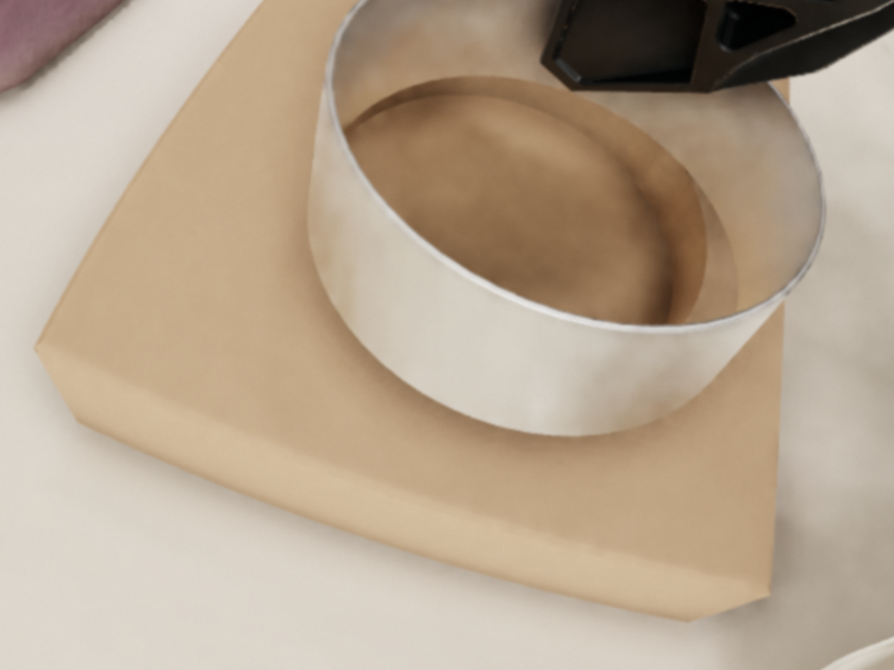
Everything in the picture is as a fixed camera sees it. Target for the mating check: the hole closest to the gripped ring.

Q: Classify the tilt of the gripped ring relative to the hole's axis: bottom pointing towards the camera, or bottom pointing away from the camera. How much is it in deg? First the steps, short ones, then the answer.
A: If it were straight, the gripped ring would be seen about 39° from end-on
It's seen about 43° from end-on
Its upper end leans 43 - 39 = 4° away from the camera, so its bottom points towards the camera
So: towards, 4°
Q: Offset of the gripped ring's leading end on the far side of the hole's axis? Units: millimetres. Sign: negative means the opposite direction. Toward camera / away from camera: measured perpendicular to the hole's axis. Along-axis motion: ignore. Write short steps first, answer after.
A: Bottom at (538, 225), hole at (519, 192)
Gap along the axis ≈ 8.9 mm
Pushed straight in, it lands at (515, 270)
Its miss has a component of 71.7 px towards the camera
Scale that way ≈ 6.82 px/mm
Offset = 71.7 / 6.82 = 10.5 mm
So: -10.5
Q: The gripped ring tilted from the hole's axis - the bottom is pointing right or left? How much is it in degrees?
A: right, 2°
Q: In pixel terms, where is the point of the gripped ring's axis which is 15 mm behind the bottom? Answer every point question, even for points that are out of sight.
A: (586, 121)
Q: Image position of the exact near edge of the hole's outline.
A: (435, 361)
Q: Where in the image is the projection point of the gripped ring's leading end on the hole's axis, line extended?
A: (542, 145)
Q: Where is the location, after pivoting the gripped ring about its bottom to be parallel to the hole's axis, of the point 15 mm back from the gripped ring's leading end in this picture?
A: (588, 132)
